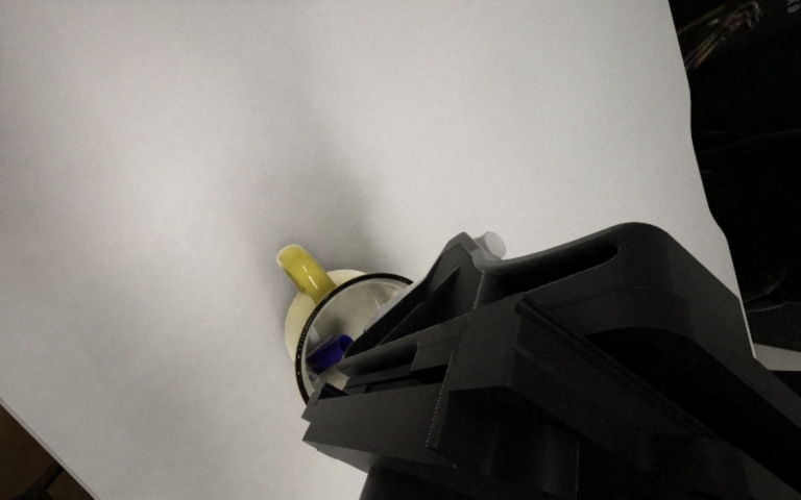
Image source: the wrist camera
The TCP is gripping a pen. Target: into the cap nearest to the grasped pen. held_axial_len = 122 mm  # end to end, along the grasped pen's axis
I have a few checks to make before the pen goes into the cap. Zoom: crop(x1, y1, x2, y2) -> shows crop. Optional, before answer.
crop(310, 280, 420, 390)
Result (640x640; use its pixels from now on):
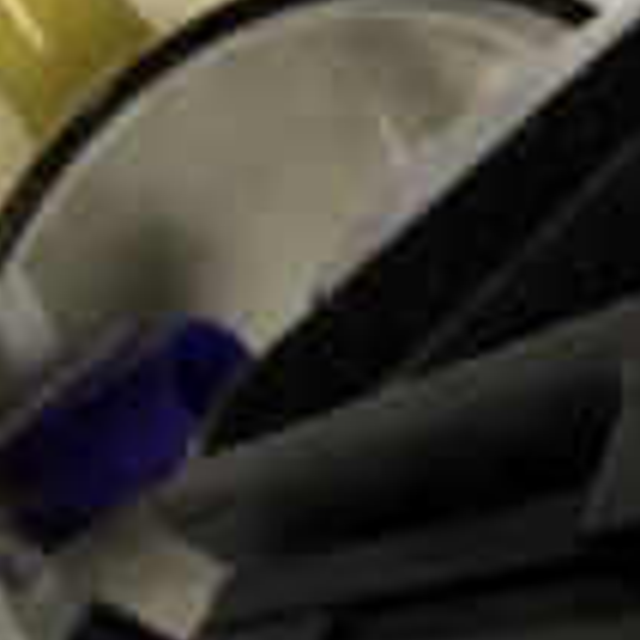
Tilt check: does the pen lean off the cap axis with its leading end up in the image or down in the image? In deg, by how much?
Can't tell exactly from this view: probably between 16° up and 17° down. I'd look again from closer, or from another side.
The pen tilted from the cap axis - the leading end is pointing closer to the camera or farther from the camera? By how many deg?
Can't tell exactly from this view: somewhere between 7° closer and 26° farther. A closer look or another angle would help.
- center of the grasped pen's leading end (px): (316, 306)
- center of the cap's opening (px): (213, 378)
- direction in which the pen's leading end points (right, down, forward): [-0.53, 0.48, 0.70]
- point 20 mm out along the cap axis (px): (314, 308)
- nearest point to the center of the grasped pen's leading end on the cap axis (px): (329, 297)
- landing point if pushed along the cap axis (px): (199, 387)
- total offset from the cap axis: 2.7 mm
